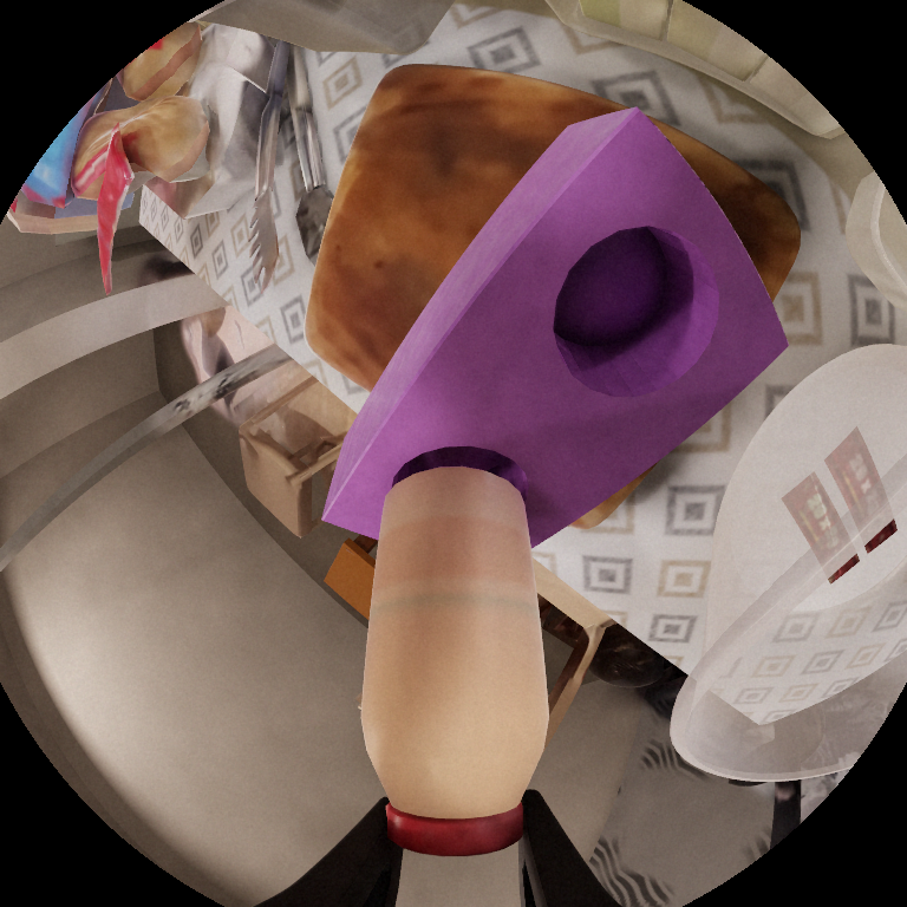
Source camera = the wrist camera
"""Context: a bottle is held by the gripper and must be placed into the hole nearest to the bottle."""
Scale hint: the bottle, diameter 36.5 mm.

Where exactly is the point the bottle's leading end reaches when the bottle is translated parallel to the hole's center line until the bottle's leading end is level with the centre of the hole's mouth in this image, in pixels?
(453, 494)
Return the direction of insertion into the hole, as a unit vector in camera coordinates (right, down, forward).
[-0.01, -0.71, 0.70]
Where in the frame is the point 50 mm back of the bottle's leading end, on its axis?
(454, 704)
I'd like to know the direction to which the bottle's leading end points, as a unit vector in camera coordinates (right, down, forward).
[0.00, -0.73, 0.69]
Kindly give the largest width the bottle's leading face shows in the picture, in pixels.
131 px
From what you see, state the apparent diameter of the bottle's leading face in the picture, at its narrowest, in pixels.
76 px
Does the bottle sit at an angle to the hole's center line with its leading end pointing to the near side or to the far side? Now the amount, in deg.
near side, 1°
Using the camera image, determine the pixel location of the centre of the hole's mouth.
(460, 495)
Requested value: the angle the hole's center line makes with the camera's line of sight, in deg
52°
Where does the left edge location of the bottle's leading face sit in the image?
(388, 506)
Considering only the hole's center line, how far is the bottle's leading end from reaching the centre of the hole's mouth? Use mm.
3.7 mm
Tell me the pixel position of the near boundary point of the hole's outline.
(459, 445)
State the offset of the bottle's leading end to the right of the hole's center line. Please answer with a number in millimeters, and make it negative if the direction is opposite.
-1.8
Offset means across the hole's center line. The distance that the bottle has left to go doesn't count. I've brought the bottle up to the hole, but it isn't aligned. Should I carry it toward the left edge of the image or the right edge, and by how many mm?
The right edge, 1.8 mm
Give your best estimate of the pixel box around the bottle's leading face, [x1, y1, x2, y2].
[388, 462, 519, 538]
